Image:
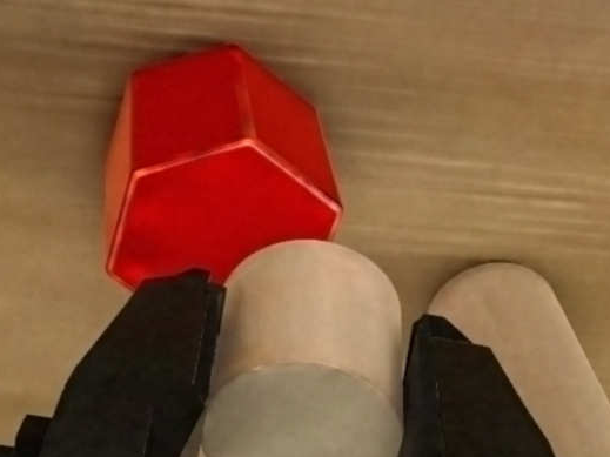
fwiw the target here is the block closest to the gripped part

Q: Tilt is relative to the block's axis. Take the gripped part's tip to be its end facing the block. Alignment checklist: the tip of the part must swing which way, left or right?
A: left
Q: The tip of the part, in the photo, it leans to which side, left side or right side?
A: right
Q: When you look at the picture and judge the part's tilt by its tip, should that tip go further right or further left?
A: The tip should go further left.
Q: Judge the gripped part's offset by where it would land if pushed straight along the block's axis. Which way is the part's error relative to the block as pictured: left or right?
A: Right
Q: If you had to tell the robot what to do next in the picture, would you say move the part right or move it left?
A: I'd say move it left.
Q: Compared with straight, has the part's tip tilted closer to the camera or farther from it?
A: Closer to the camera.
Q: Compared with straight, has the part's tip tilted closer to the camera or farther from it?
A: Closer to the camera.
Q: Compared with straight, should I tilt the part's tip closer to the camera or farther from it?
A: Farther from the camera.
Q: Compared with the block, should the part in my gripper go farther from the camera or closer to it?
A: It should go closer to the camera.
